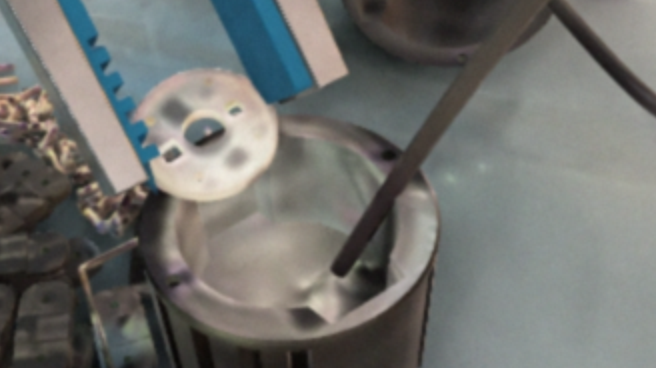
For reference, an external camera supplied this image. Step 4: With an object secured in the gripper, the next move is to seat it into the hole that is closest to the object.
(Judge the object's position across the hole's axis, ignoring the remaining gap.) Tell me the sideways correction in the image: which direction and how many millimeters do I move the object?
Right, 12.0 mm
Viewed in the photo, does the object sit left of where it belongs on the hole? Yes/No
Yes
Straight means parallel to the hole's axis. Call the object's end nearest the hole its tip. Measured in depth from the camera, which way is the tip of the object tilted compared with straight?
Away from the camera
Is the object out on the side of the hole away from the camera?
Yes
